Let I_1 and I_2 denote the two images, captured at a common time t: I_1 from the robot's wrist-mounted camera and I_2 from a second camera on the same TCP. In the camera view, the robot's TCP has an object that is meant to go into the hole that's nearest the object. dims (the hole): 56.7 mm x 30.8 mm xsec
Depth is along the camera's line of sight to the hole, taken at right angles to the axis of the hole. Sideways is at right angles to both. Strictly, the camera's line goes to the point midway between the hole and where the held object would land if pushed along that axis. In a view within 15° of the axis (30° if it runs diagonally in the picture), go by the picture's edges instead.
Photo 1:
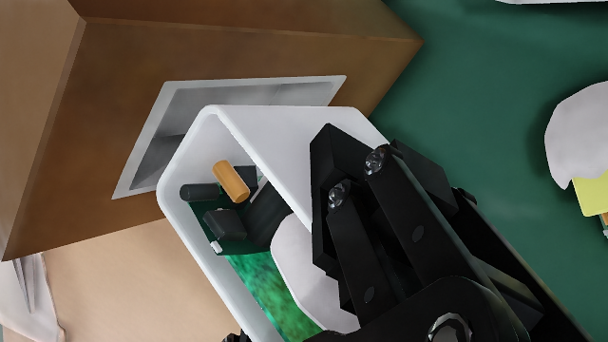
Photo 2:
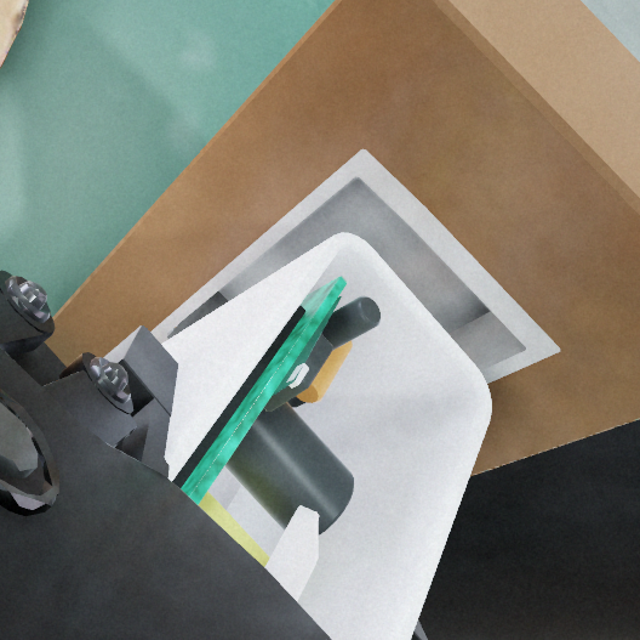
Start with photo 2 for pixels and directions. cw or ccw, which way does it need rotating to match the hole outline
ccw
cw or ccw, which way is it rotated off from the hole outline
cw
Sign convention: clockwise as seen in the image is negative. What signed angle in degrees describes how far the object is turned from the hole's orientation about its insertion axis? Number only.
-4.3
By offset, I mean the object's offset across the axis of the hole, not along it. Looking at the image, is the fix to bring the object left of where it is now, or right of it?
The fix is to bring it right.
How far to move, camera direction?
3.1 mm toward the camera.
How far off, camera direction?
3.1 mm too far from the camera.
